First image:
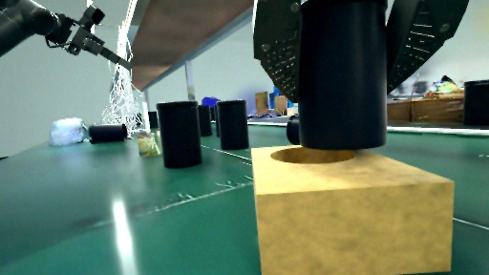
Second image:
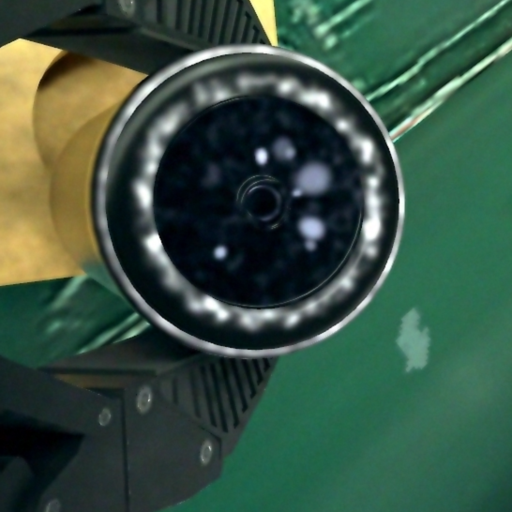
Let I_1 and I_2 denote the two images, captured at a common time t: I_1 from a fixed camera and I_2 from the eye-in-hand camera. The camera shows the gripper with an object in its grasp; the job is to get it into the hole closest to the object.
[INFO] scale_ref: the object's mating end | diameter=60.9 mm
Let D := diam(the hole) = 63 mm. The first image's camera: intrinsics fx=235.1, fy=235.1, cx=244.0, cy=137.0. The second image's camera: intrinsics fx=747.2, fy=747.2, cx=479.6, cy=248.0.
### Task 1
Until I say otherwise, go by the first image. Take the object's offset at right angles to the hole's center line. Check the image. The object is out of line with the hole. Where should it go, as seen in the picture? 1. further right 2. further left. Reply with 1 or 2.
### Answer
2
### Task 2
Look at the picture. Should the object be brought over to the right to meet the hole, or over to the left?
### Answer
left
